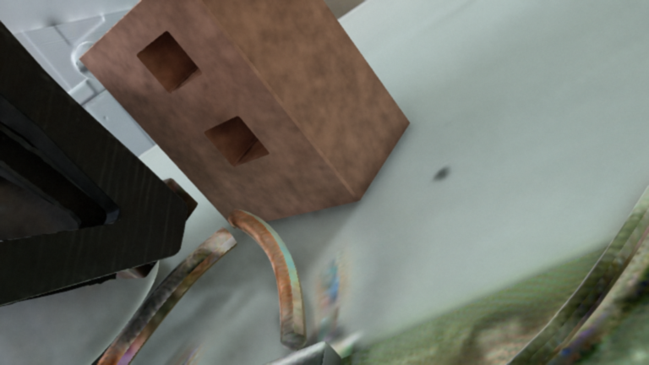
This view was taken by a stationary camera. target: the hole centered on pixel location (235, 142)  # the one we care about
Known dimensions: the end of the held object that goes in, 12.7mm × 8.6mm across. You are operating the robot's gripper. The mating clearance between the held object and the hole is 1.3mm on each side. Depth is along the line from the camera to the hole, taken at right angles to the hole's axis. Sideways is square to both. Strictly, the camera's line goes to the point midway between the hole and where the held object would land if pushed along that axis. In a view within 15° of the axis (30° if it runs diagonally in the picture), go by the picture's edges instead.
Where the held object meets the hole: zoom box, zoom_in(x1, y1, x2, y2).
zoom_in(110, 80, 290, 260)
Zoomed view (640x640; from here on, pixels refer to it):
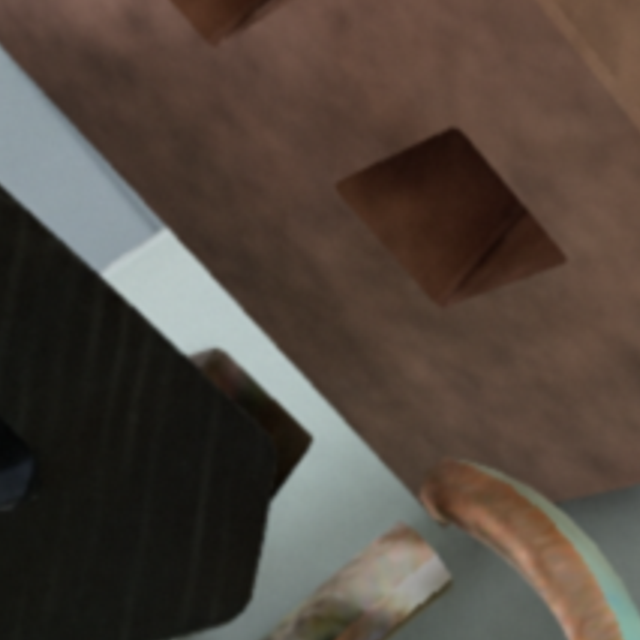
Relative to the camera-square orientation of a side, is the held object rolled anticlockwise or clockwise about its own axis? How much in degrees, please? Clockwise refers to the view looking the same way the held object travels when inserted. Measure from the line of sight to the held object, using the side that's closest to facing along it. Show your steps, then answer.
Across its leading end, its midline runs from (174, 356) to (270, 448)
Square to the camera, that would run from (166, 361) to (278, 443)
So it's rolled about 18° clockwise
=> Clockwise, 18 deg
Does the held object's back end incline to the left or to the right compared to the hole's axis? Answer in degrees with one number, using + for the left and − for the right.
-4
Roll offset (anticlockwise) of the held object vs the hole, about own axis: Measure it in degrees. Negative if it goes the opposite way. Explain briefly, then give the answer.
Across its leading end, its midline runs from (174, 356) to (270, 448)
Matched to the hole, that would run from (172, 356) to (272, 448)
So it's rolled about 3° clockwise
=> -3
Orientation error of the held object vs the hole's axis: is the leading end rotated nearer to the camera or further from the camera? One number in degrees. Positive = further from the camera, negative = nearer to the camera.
-1
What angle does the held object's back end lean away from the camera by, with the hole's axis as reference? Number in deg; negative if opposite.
+1
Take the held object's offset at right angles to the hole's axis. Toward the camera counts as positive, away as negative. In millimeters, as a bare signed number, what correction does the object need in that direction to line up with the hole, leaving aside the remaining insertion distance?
7.6
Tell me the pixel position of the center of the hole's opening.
(447, 221)
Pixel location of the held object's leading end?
(222, 402)
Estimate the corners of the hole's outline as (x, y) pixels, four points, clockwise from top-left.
(331, 184), (456, 124), (570, 261), (439, 308)
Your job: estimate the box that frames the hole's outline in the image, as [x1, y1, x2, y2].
[331, 124, 570, 308]
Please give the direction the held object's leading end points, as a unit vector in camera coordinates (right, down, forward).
[0.43, -0.72, 0.55]
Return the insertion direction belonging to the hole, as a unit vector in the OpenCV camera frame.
[0.47, -0.66, 0.58]
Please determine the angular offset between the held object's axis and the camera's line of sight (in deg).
65 deg
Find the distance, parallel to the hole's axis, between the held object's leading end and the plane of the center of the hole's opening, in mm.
16.3 mm
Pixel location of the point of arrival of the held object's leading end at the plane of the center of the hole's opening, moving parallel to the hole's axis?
(374, 239)
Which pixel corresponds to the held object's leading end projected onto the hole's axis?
(295, 391)
